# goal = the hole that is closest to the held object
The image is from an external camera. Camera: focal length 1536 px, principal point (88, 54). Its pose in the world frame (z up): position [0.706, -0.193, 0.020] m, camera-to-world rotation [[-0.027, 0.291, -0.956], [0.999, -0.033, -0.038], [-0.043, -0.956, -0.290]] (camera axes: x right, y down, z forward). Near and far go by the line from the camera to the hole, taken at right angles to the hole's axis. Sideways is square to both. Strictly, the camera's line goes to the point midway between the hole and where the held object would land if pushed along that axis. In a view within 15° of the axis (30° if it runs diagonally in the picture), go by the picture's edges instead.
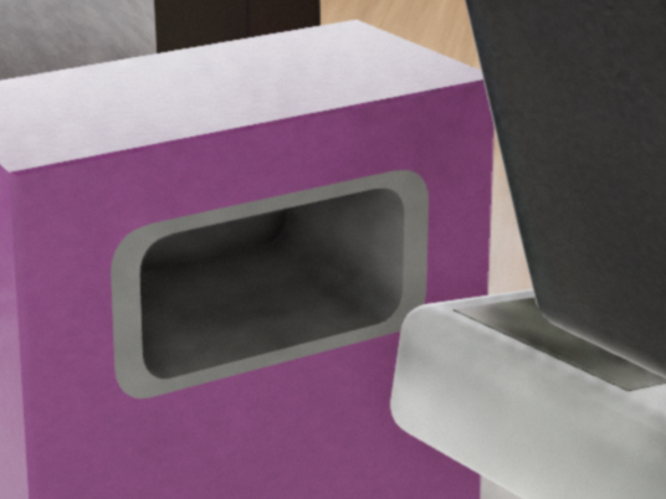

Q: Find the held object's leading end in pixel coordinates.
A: (490, 344)
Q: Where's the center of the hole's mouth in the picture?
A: (277, 281)
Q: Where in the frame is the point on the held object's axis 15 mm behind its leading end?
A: (574, 384)
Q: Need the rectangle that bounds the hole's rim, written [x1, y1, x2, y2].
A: [138, 182, 404, 385]
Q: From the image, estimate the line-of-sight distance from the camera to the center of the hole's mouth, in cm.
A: 24.5 cm
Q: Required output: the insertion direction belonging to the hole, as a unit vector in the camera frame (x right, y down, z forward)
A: [-0.41, -0.25, 0.88]
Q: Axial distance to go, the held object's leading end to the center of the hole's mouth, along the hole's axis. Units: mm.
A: 32.2 mm
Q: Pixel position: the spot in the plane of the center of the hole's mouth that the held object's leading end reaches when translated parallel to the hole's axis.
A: (362, 261)
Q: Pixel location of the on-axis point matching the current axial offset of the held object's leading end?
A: (397, 369)
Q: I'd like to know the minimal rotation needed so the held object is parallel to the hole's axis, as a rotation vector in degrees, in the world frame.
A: [0, 1, -9]
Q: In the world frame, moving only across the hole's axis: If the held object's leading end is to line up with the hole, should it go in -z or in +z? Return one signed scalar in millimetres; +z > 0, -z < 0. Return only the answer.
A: 0.2
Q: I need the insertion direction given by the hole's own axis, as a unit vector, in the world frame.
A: [-0.90, -0.43, 0.00]
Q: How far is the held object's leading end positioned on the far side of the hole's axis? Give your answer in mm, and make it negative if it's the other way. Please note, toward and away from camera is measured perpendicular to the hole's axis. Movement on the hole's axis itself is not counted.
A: 12.0
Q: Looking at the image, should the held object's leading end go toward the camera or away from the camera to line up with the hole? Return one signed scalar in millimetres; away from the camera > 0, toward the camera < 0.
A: -12.0
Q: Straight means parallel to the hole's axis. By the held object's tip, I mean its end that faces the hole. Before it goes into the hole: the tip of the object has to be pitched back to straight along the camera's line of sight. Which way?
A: Away from the lens
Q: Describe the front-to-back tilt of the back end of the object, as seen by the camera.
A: Leaning away from the camera
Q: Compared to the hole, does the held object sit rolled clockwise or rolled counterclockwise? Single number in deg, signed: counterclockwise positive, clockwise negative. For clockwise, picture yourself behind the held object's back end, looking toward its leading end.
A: -10.4
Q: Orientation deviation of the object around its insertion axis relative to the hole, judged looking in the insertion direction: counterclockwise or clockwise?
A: clockwise
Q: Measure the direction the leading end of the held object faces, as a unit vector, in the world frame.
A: [-0.82, -0.57, -0.02]
